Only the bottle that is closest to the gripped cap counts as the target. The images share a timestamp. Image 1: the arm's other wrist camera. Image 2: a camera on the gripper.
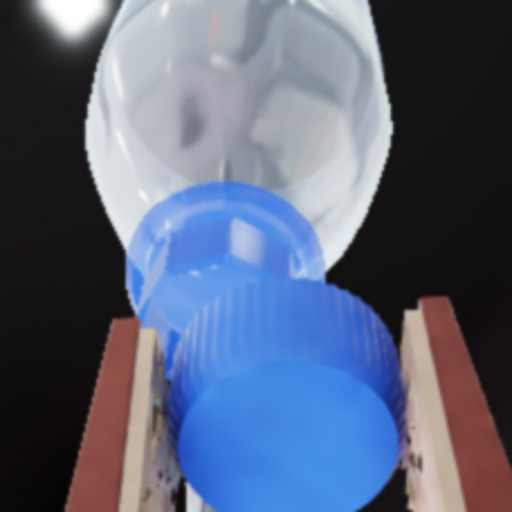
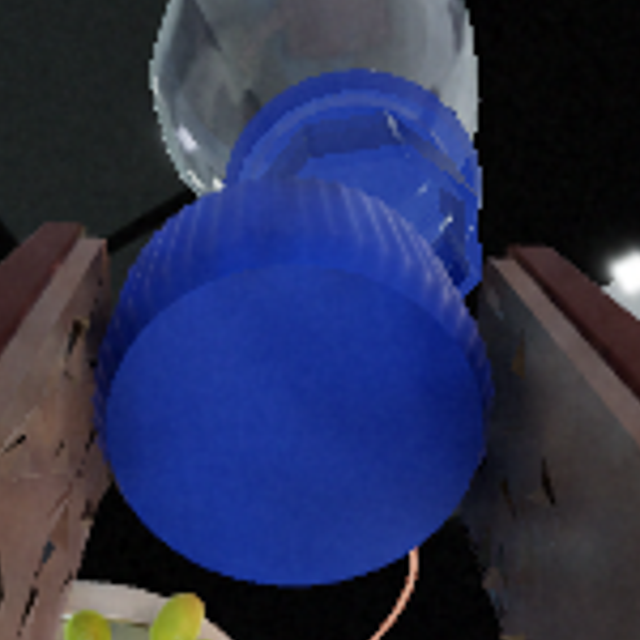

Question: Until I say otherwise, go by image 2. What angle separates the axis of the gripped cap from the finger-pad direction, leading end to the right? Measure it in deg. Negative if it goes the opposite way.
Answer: 0

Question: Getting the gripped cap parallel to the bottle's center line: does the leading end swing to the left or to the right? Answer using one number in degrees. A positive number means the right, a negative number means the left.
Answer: 0

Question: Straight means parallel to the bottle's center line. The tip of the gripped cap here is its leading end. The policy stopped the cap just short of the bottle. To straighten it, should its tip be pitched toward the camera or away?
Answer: Its tip should be pitched toward the camera.

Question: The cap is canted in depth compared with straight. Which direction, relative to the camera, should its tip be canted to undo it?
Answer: Toward the camera

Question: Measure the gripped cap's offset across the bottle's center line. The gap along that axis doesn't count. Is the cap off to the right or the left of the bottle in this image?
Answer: The left

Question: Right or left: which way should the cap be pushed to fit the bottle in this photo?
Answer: It should be pushed to the right.
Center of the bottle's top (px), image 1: [220, 329]
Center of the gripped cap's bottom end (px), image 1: [285, 374]
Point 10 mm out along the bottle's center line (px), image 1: [217, 366]
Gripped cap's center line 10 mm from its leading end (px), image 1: [287, 420]
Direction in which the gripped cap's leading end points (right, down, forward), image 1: [-0.01, -0.61, 0.79]
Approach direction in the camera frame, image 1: [0.01, -0.56, 0.83]
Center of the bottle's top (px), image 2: [368, 254]
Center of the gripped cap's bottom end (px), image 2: [284, 337]
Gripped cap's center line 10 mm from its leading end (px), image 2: [288, 395]
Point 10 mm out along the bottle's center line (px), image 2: [383, 298]
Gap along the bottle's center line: 15.5 mm
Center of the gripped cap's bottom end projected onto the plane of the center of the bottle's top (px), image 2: [277, 263]
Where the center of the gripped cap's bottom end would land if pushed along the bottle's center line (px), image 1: [285, 317]
